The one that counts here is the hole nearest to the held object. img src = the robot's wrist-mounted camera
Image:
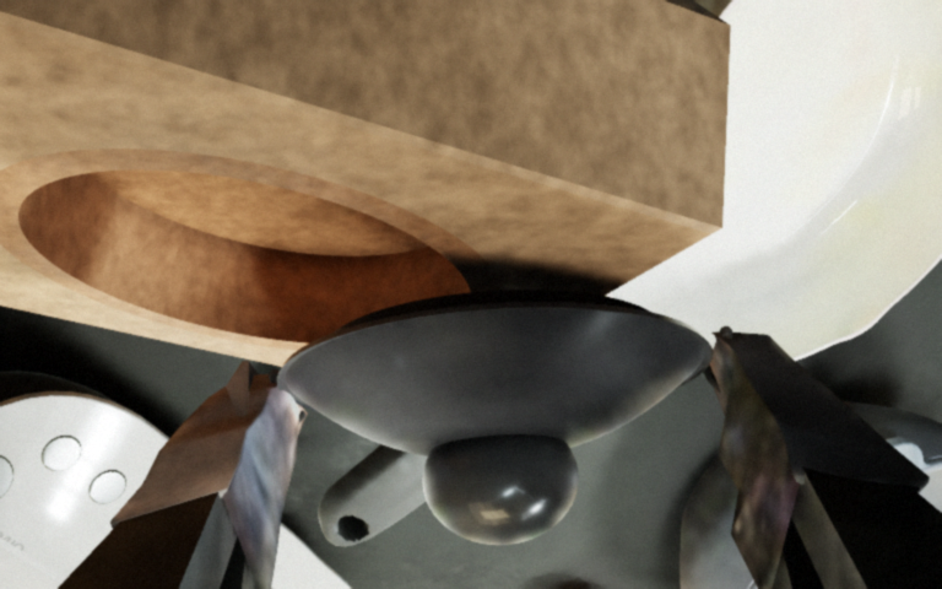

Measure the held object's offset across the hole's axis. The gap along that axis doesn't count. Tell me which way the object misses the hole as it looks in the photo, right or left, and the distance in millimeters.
Right, 34.6 millimeters
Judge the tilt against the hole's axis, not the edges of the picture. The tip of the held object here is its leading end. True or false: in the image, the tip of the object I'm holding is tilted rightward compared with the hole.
False
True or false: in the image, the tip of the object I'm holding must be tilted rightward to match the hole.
True
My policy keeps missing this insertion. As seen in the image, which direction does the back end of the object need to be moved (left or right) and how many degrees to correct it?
Left, 10 degrees
